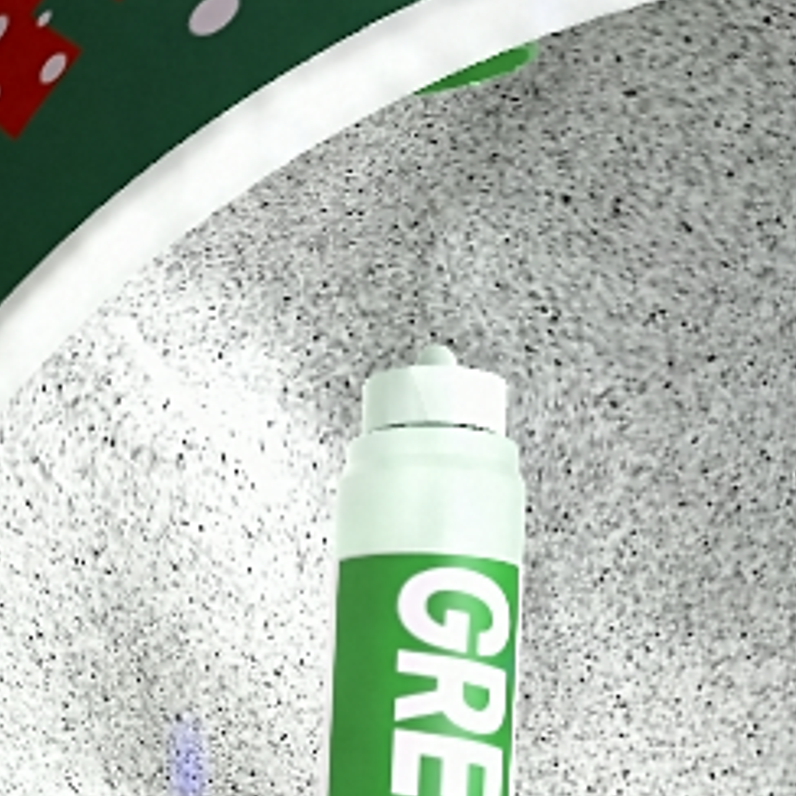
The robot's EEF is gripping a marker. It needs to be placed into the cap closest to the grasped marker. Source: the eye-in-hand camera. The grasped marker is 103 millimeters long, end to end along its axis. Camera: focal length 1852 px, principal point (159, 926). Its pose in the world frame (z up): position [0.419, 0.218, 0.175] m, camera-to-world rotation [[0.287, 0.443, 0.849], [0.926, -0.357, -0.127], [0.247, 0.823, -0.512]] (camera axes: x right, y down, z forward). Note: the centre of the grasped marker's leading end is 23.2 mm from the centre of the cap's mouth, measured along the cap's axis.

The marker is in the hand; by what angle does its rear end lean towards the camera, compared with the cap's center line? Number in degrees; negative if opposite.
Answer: 12.6
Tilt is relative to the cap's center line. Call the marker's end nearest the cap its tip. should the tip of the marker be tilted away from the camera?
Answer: no
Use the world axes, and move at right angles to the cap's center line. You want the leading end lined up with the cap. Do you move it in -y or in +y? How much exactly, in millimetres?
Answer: +y, 4.2 mm
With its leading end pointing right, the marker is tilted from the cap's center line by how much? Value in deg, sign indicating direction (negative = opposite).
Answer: 9.9
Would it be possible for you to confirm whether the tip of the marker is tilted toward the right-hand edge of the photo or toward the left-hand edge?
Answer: It is tilted toward the right-hand edge.
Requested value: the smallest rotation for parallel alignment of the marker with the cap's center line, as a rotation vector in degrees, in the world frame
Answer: [-7, 11, 9]
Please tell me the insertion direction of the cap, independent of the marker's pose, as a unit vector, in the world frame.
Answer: [-0.65, 0.22, -0.73]
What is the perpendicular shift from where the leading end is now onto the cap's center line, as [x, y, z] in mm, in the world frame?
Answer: [-0.5, 4.2, 1.7]
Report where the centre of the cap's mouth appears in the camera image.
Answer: (450, 72)
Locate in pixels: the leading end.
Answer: (436, 345)
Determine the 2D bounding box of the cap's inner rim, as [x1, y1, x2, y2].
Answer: [372, 47, 531, 94]
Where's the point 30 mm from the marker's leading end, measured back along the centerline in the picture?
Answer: (421, 665)
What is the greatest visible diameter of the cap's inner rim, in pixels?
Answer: 163 px
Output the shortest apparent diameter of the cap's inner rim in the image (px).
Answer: 33 px
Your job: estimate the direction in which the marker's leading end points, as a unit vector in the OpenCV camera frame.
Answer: [0.04, -1.00, -0.03]
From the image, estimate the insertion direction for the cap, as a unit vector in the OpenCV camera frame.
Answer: [-0.16, -0.96, -0.21]
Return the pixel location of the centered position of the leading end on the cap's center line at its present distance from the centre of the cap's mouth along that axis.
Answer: (483, 336)
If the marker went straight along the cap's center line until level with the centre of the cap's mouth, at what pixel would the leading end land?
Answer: (402, 84)
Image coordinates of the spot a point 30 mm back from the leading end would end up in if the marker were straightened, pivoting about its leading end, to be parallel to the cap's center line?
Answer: (477, 662)
